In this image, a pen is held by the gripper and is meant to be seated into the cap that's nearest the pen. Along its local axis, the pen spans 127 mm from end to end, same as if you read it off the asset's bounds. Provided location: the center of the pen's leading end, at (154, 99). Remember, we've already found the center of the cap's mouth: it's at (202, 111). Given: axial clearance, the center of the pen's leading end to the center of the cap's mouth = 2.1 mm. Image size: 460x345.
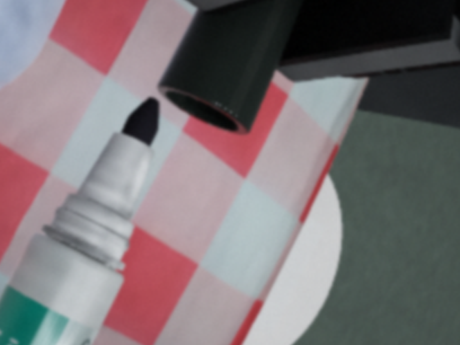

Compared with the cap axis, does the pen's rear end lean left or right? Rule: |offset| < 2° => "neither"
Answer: neither

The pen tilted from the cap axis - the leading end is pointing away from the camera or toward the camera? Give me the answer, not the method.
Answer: away

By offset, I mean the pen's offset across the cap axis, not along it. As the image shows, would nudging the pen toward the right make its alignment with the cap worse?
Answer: No
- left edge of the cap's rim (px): (166, 92)
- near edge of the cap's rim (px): (207, 104)
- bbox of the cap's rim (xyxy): [166, 91, 238, 130]
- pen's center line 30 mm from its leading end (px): (69, 274)
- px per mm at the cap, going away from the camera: 1.2
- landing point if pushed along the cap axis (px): (160, 87)
